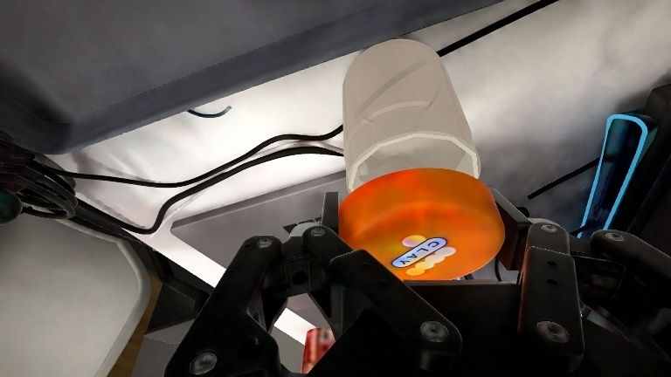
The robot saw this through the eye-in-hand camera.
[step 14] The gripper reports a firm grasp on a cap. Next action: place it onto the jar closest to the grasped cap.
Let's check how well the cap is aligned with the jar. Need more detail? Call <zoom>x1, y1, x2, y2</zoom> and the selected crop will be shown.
<zoom>310, 50, 550, 290</zoom>
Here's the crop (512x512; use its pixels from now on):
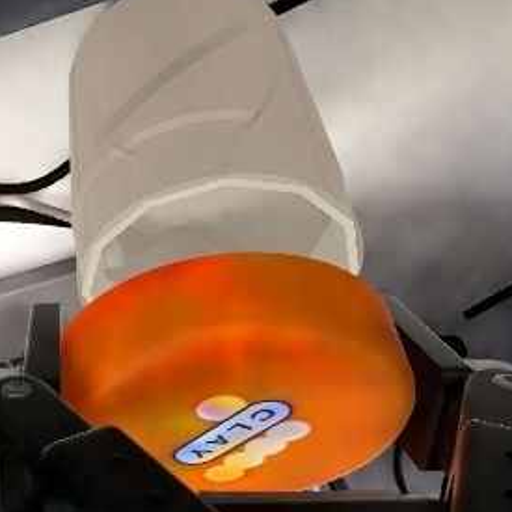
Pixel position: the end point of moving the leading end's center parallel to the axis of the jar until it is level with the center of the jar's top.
(203, 284)
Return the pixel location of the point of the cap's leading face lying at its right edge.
(391, 332)
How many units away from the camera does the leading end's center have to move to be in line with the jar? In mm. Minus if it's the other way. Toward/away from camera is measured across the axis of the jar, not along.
-0.2
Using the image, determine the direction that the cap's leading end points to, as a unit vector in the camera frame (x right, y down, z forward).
[-0.01, -0.78, 0.63]
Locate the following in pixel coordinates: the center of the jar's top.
(217, 281)
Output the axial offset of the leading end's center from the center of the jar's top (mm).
22.1 mm
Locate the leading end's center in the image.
(217, 361)
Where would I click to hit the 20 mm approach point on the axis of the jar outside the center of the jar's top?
(231, 350)
